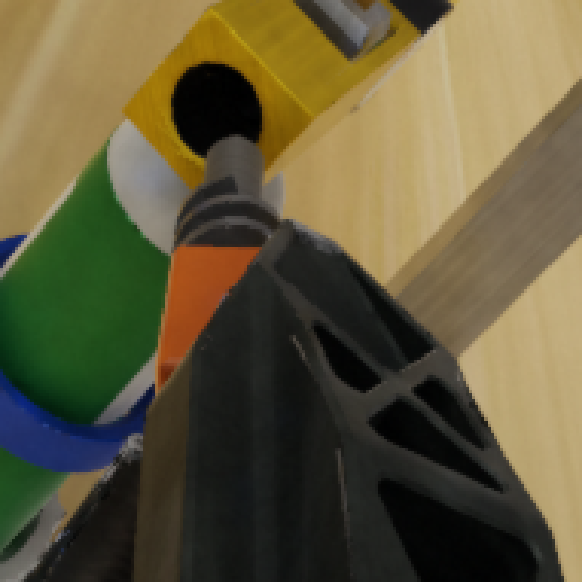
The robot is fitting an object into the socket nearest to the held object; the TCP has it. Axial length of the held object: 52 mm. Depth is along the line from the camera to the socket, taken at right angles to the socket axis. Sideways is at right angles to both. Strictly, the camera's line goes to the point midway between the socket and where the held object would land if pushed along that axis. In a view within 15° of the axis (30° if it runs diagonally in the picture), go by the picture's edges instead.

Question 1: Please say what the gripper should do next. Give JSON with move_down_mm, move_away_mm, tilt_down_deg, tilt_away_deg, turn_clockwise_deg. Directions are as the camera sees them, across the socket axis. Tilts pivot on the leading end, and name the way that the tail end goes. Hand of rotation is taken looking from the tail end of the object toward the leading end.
{"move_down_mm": -4.4, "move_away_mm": 3.0, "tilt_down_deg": -25, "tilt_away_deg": 11, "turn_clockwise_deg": 0}
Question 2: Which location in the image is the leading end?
[236, 142]
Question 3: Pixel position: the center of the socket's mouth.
[214, 114]
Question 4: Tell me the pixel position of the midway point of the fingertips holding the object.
[222, 349]
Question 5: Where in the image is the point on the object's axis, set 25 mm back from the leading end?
[225, 280]
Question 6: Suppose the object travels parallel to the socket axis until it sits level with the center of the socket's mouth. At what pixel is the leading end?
[250, 132]
